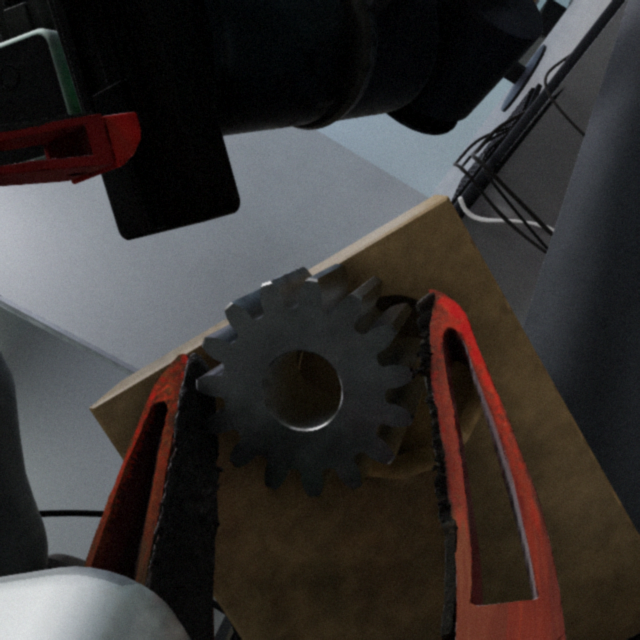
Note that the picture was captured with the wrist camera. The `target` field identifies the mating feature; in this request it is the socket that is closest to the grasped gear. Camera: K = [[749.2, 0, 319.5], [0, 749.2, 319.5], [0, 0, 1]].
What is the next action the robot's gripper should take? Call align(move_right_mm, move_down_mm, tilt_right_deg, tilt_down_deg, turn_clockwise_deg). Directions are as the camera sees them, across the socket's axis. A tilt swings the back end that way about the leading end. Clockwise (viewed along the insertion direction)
align(13.2, 7.9, 11, 0, 0)
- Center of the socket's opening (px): (389, 389)
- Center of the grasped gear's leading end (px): (330, 360)
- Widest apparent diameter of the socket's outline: 190 px
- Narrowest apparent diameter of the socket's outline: 182 px
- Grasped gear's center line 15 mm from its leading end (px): (314, 377)
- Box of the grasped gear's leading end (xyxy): [238, 263, 426, 451]
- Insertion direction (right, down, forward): [0.05, -0.18, 0.98]
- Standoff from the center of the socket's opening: 5.6 mm
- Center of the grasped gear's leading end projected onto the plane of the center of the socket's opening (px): (331, 354)
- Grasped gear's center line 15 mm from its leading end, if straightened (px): (328, 377)
